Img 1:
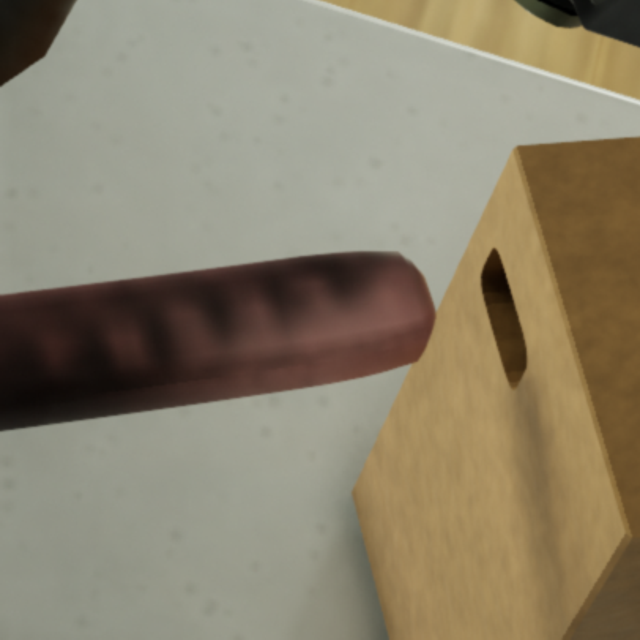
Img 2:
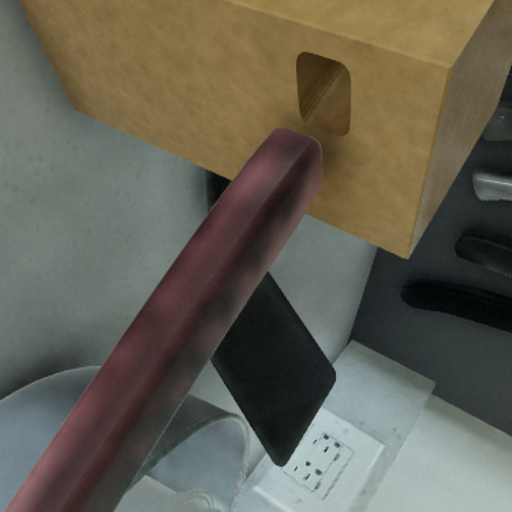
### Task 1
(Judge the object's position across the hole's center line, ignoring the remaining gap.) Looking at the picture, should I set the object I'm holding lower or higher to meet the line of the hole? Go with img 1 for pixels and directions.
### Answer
lower
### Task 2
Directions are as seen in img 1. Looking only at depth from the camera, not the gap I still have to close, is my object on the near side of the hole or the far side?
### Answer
It's on the near side.
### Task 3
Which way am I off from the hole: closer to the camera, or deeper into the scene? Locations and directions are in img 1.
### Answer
Closer to the camera.
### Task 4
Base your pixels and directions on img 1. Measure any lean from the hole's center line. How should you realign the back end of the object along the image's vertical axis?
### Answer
Tilt it up
